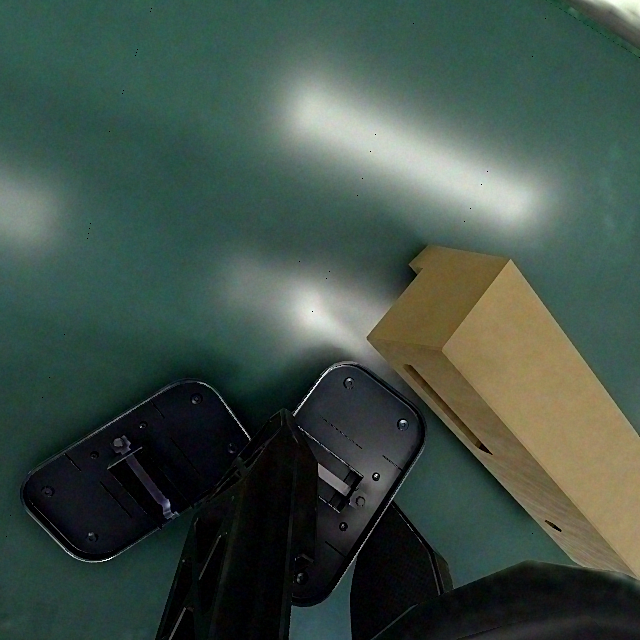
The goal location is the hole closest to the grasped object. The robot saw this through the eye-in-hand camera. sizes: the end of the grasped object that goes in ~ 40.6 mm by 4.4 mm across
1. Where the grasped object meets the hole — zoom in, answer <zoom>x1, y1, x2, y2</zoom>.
<zoom>270, 240, 550, 520</zoom>
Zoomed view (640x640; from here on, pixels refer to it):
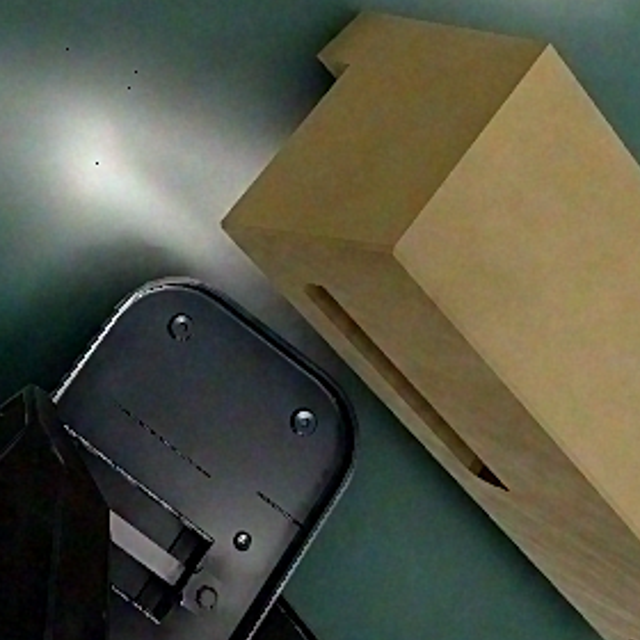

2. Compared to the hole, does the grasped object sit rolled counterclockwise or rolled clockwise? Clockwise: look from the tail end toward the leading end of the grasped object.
counterclockwise

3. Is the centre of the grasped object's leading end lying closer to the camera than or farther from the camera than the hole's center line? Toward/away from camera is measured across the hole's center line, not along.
farther

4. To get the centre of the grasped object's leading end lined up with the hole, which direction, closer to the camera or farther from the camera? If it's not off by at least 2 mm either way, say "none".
closer

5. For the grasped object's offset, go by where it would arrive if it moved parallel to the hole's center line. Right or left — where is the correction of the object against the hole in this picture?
Right

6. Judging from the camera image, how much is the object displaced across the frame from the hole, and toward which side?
18.5 mm toward the left

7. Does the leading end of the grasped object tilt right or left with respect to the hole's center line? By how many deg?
left, 3.3°

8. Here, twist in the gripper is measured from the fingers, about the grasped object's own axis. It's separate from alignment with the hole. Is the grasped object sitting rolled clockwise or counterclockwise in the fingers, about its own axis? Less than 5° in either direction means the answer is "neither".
counterclockwise
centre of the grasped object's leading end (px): (271, 333)
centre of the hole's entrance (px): (404, 388)
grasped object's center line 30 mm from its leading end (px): (150, 509)
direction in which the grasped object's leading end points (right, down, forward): [0.59, -0.76, 0.27]
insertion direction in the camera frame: [0.64, -0.73, 0.25]
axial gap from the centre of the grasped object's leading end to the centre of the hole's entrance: 2.8 mm
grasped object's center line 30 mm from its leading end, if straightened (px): (140, 501)
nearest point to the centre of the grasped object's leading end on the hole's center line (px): (392, 405)
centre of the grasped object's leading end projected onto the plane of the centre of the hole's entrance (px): (283, 318)
